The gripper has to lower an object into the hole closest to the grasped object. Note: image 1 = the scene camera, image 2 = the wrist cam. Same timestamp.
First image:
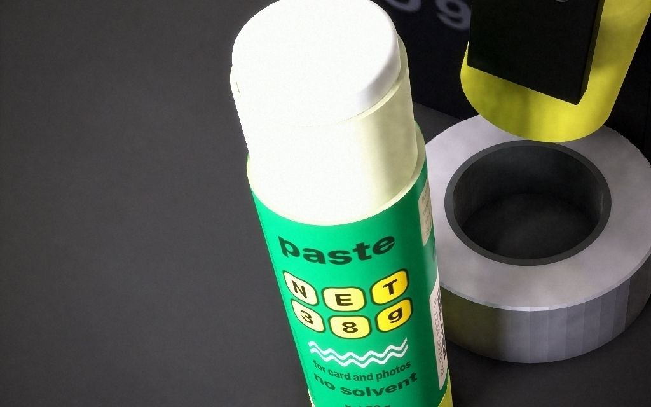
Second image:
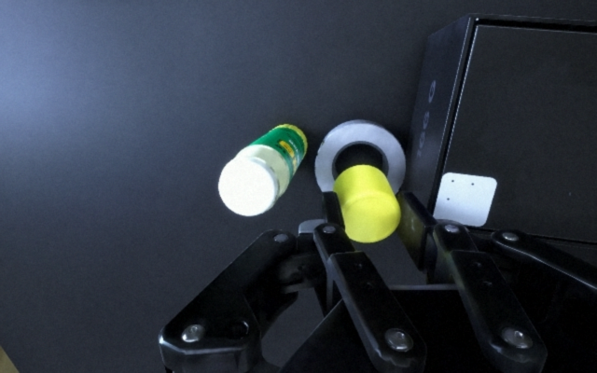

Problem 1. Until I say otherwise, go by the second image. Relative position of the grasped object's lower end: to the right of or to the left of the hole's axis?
Left
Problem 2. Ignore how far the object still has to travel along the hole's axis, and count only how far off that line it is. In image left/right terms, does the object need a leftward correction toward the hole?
No
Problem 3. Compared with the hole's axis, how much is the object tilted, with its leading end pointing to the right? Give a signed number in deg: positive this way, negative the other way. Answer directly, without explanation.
-6.6
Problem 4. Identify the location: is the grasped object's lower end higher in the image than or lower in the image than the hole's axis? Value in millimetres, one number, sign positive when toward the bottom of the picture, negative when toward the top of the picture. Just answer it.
2.7
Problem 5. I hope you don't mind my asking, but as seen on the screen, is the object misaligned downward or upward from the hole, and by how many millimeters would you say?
Downward, 2.7 mm
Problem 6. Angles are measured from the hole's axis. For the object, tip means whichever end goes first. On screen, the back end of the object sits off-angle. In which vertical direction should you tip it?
Up
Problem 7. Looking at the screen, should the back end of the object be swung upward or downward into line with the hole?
upward
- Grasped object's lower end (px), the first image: [536, 86]
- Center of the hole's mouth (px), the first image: [526, 199]
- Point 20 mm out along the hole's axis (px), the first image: [526, 139]
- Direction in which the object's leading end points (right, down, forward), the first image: [-0.10, 0.64, 0.76]
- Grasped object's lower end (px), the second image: [360, 189]
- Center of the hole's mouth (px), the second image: [359, 168]
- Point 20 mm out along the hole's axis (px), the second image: [361, 176]
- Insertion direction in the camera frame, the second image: [0.12, -0.29, 0.95]
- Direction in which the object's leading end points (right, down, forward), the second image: [0.01, -0.48, 0.88]
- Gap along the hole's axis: 37.9 mm
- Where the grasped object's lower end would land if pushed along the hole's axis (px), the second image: [357, 172]
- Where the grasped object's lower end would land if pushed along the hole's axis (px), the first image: [535, 207]
